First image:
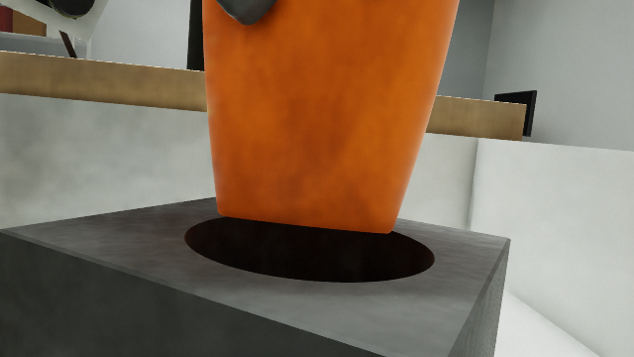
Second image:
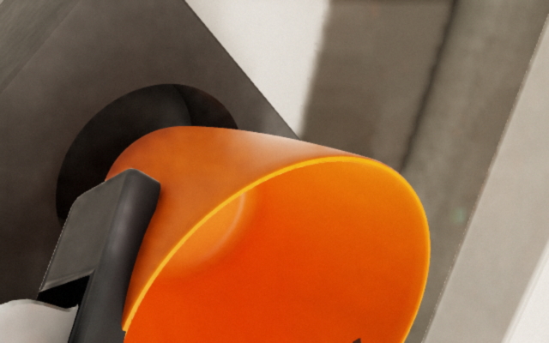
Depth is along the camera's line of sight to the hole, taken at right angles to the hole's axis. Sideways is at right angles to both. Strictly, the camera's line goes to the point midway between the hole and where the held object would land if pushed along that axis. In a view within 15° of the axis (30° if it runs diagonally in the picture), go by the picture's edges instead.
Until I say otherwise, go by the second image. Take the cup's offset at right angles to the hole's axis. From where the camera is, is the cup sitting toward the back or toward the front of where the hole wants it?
back
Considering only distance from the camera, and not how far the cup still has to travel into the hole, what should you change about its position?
Move it closer to the camera
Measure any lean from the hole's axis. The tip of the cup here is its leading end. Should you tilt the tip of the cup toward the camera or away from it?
toward
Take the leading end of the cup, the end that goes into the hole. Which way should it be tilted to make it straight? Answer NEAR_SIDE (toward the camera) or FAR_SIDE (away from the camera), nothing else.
NEAR_SIDE
